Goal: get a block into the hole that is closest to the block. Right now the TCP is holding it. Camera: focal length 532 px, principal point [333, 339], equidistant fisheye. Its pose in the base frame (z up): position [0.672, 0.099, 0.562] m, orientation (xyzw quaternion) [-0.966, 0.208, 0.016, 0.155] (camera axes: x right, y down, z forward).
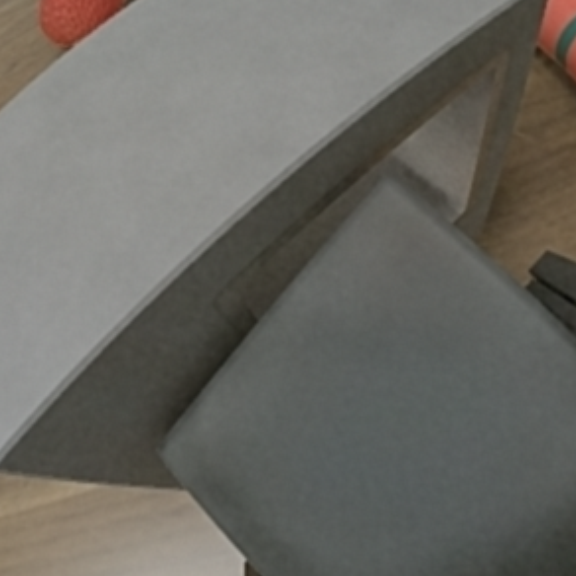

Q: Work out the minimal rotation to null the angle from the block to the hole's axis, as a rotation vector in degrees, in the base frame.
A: [-1, -1, 1]
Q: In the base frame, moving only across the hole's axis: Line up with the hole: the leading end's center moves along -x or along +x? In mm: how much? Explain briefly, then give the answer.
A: Move down in the image ≈ -20.8 mm, along [-0.90, -0.35, -0.25]
Move farther from the camera ≈ 3.0 mm, along [0.23, 0.09, -0.97]
x: -20.8 × -0.9 + 3.0 × 0.23 = 19.4 mm
Answer: 19.4 mm +x
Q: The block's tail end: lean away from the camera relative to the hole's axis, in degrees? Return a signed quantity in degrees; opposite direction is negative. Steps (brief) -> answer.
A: Leading end at [316, 327]
50 mm back along its center line: [517, 527]
If it were straight, that would be at [522, 524]
The difference has a component of 1.4 px farther from the camera
At about 1.41 px/mm, that's 1.4 / 1.41 = 1.0 mm
Its tail end leans asin(1.0 / 50) = 1° that way, so its leading end points closer to the camera
Answer: 1
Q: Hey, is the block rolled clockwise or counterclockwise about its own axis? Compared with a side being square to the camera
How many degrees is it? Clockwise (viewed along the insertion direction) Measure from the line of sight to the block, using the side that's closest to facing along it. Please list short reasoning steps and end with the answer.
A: Across its leading end, its midline runs from [226, 431] to [418, 212]
Square to the camera, that would run from [211, 433] to [421, 223]
So it's rolled about 13° counterclockwise
Answer: 13° counterclockwise
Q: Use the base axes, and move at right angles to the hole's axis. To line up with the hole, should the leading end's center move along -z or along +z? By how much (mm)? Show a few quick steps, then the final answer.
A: Move down in the image ≈ -20.8 mm, along [-0.90, -0.35, -0.25]
Move farther from the camera ≈ 3.0 mm, along [0.23, 0.09, -0.97]
z: -20.8 × -0.25 + 3.0 × -0.97 = 2.3 mm
Answer: 2.3 mm +z
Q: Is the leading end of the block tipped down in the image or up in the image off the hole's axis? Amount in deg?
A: 1° up
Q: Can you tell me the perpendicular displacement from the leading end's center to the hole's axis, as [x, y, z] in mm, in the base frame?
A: [19.5, 7.5, 2.3]
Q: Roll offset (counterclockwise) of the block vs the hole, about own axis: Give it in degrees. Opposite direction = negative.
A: 20
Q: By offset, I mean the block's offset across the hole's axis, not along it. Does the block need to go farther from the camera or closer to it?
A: Farther from the camera, by 3.0 mm.
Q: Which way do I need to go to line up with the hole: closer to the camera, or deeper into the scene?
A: Deeper into the scene.
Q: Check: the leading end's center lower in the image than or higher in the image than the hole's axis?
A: lower
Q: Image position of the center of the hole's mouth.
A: [385, 237]
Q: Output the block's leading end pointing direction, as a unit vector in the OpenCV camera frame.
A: [-0.69, -0.68, 0.25]
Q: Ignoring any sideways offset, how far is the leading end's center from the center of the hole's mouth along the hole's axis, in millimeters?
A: 2.7 mm
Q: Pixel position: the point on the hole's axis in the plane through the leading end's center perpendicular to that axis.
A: [396, 246]
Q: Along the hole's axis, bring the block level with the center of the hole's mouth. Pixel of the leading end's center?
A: [306, 318]
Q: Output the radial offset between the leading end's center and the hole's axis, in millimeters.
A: 21.0
